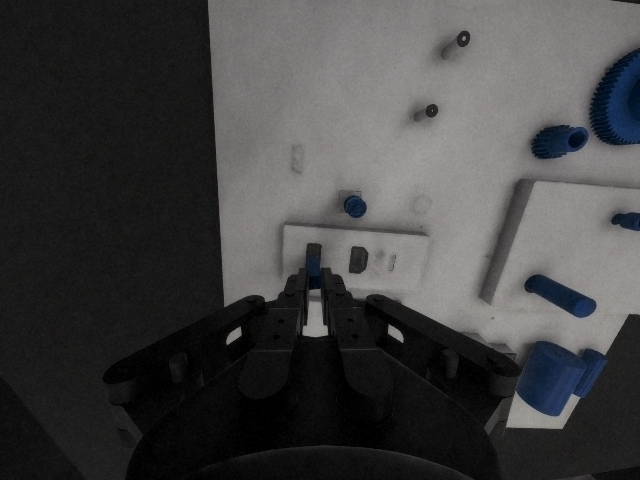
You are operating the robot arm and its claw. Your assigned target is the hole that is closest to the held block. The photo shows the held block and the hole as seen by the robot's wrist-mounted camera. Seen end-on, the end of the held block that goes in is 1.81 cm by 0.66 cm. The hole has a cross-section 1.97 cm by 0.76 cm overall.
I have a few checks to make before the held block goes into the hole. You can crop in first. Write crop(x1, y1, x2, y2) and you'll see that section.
crop(250, 220, 350, 320)
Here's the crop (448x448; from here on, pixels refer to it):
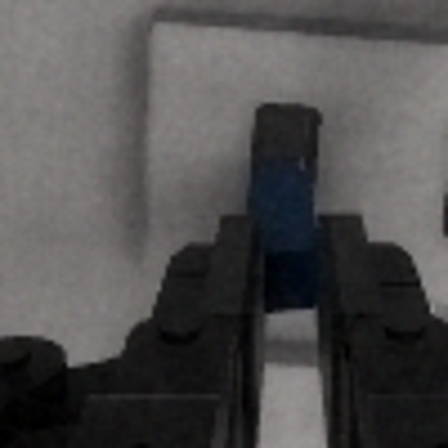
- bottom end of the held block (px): (285, 205)
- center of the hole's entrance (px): (283, 167)
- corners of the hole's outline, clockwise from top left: (266, 114), (309, 117), (300, 219), (258, 216)
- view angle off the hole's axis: 22°
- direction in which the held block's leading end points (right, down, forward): [-0.05, -0.30, 0.95]
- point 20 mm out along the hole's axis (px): (283, 214)
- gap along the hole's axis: 9.2 mm
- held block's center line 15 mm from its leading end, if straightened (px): (286, 244)
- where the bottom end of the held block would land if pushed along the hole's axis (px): (285, 184)
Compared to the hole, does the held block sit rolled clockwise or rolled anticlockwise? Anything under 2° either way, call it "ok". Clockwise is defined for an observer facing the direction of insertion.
anticlockwise
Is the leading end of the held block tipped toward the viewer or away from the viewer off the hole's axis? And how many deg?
0°
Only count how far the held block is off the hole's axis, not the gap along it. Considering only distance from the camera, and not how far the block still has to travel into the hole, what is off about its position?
It is too far from the camera
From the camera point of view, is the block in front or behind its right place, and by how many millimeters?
Behind, 3.2 mm
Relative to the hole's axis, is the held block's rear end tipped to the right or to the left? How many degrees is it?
1° right
